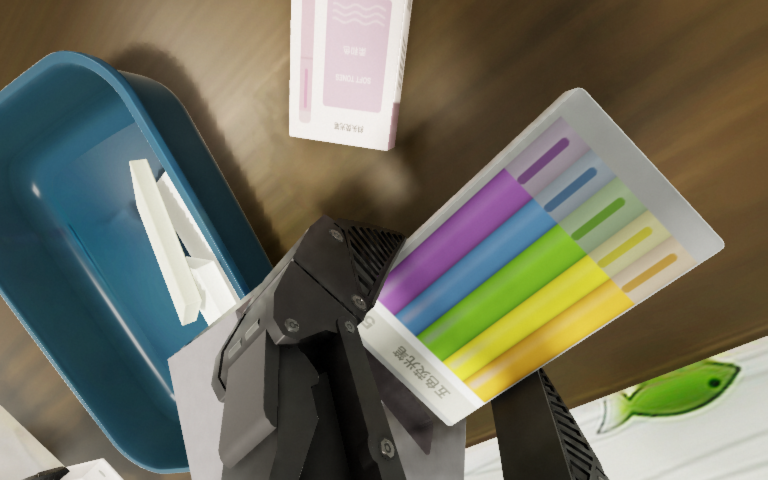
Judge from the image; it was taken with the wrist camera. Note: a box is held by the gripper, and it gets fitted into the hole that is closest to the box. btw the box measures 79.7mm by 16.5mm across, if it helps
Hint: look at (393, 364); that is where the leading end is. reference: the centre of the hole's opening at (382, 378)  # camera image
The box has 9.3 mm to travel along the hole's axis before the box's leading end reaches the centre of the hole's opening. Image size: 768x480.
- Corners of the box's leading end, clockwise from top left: (340, 302), (449, 406), (448, 429), (330, 317)
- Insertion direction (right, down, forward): [-0.77, 0.51, 0.39]
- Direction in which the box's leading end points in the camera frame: [-0.68, 0.65, 0.33]
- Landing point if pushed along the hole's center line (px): (378, 371)

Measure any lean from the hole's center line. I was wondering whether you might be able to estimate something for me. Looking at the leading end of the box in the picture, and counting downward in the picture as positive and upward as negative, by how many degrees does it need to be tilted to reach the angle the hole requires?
-10°

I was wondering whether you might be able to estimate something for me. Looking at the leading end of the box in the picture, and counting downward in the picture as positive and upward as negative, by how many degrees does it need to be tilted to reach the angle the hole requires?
-10°
